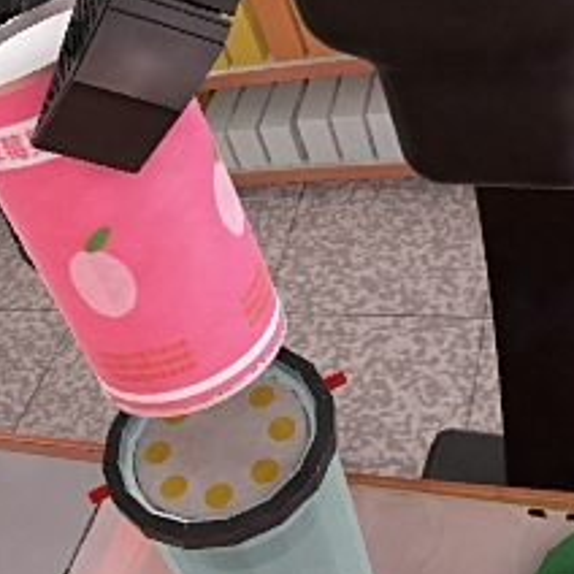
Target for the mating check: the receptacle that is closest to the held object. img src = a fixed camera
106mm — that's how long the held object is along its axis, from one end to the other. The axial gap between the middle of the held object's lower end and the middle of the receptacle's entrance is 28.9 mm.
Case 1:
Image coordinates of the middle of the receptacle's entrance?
[214, 431]
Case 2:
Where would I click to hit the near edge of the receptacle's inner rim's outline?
[249, 508]
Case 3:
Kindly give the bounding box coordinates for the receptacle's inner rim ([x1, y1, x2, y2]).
[121, 353, 313, 519]
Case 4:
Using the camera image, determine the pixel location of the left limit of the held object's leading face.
[101, 388]
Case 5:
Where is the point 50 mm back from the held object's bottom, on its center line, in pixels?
[127, 211]
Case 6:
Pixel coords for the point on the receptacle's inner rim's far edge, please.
[184, 366]
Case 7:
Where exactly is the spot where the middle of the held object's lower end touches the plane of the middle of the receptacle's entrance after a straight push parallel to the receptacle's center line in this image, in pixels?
[218, 403]
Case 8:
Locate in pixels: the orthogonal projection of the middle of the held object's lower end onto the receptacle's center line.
[186, 373]
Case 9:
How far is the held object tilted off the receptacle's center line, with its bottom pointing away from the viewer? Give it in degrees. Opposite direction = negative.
-8
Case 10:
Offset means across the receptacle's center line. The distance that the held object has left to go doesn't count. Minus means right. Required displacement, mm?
5.1 mm
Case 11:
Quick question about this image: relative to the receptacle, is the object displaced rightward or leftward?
It's displaced rightward.
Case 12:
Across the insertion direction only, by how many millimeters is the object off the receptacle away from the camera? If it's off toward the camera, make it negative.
+10.2 mm
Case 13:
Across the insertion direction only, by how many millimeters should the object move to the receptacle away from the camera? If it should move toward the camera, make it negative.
-10.2 mm
